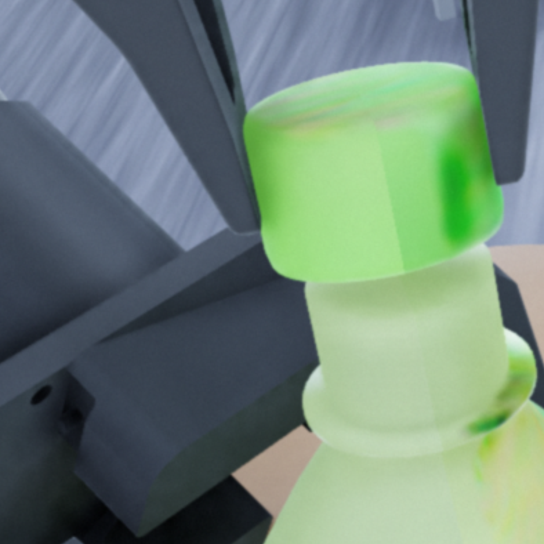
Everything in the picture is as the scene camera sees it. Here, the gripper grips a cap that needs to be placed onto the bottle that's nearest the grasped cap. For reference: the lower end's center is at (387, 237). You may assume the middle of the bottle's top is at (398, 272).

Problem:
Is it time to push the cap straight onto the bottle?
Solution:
Not yet. Tilt the cap's top 10 deg toward the camera, pivoting on its lower end. Move the cap 3.7 mm away from the camera. Then push it straight on.
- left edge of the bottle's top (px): (303, 292)
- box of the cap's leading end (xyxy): [268, 195, 505, 283]
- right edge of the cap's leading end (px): (505, 213)
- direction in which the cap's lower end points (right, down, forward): [0.16, 0.94, 0.30]
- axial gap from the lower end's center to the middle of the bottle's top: 7.3 mm
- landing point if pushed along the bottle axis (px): (397, 287)
